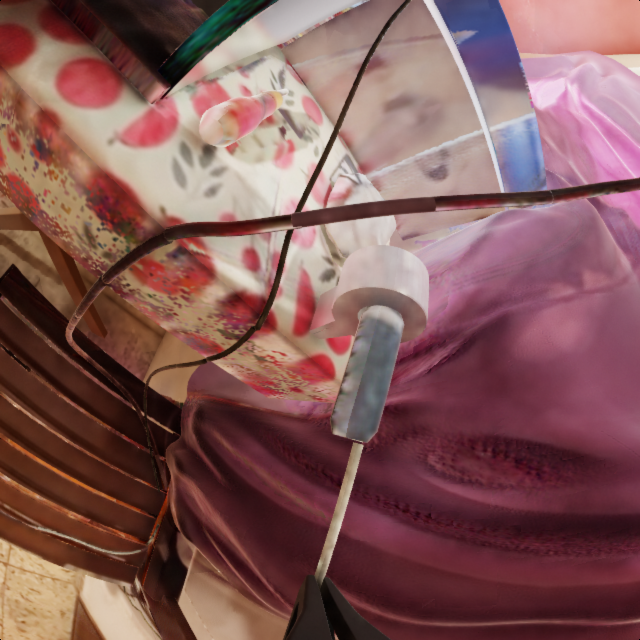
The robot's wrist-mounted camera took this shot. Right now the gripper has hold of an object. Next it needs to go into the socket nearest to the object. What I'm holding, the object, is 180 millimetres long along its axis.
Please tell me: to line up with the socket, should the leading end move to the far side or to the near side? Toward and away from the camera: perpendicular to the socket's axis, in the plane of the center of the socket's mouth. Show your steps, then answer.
Leading end at [384, 312], socket at [378, 319]
Gap along the axis ≈ 2.9 mm
Pushed straight in, it lands at [385, 308]
Its miss has a component of 12.0 px to the near side
Scale that way ≈ 1.14 px/mm
Offset = 12.0 / 1.14 = 10.5 mm
Final answer: Far side

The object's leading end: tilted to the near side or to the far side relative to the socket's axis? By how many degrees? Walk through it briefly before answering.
If it were straight, the object would be seen about 53° from end-on
It's seen about 65° from end-on
Its rear end leans 65 - 53 = 12° to the far side, so its leading end points to the near side
Final answer: Near side, 12 degrees

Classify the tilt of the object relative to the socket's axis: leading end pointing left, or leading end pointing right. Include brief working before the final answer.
Leading end at [384, 312]
50 mm back along its center line: [360, 410]
If it were straight, that would be at [368, 407]
The difference has a component of 7.4 px left
At about 2.29 px/mm, that's 7.4 / 2.29 = 3.2 mm
Its rear end leans asin(3.2 / 50) = 4° that way, so its leading end points right
Final answer: Right

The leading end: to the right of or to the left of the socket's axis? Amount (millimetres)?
Right, 2.5 mm

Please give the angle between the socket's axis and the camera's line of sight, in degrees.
55 degrees

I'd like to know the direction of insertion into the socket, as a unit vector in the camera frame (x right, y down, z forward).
[0.24, -0.81, 0.54]

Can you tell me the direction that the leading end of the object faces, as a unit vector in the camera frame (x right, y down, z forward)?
[0.28, -0.89, 0.36]

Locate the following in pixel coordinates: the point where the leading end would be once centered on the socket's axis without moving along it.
[378, 323]
